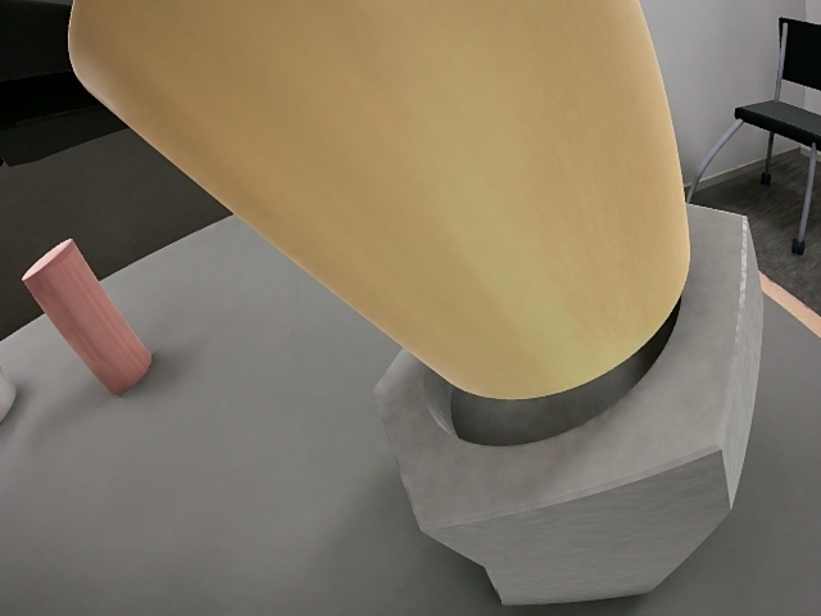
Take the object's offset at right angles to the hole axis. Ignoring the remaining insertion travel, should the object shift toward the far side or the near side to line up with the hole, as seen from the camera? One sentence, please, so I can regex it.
It should shift toward the far side.

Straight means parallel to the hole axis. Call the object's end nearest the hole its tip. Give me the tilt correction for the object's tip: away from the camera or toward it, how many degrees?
Toward the camera, 5°

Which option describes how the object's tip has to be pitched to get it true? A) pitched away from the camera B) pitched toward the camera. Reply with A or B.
B

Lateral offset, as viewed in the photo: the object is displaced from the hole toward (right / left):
Right

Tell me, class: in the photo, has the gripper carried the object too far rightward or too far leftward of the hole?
It has carried it too far rightward.

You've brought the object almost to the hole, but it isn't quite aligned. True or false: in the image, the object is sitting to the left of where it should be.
False

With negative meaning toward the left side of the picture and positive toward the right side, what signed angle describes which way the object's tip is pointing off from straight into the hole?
-2°
